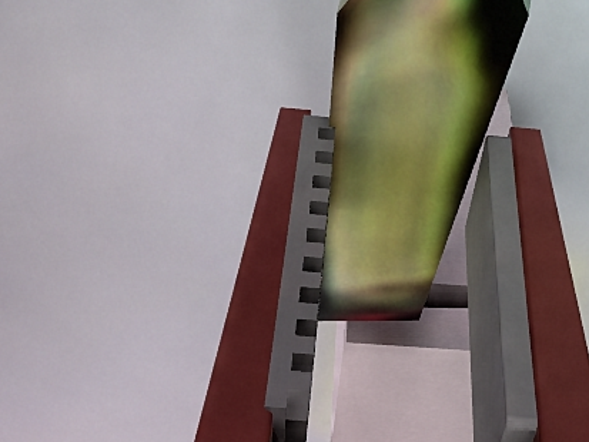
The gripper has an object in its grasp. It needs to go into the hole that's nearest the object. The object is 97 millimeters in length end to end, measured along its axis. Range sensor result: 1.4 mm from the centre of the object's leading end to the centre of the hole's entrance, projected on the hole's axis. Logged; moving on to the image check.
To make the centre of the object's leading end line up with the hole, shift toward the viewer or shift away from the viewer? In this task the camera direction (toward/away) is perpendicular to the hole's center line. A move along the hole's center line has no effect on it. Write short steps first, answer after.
Leading end at (368, 312), hole at (446, 297)
Gap along the axis ≈ 1.4 mm
Pushed straight in, it lands at (368, 317)
Its miss has a component of 34.3 px toward the viewer
Scale that way ≈ 4.37 px/mm
Offset = 34.3 / 4.37 = 7.8 mm
Answer: Away
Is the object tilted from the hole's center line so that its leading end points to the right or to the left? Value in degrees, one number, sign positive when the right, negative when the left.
-2
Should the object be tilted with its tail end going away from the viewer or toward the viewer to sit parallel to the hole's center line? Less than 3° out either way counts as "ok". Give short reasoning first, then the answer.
Leading end at (368, 312)
50 mm back along its center line: (397, 161)
If it were straight, that would be at (402, 82)
The difference has a component of 66.7 px toward the viewer
At about 4.63 px/mm, that's 66.7 / 4.63 = 14.4 mm
Its tail end leans asin(14.4 / 50) = 17° that way, so its leading end points away from the viewer
Answer: Away
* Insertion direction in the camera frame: [-0.12, 0.77, 0.63]
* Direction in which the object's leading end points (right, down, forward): [-0.10, 0.55, 0.83]
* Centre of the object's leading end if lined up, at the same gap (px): (447, 292)
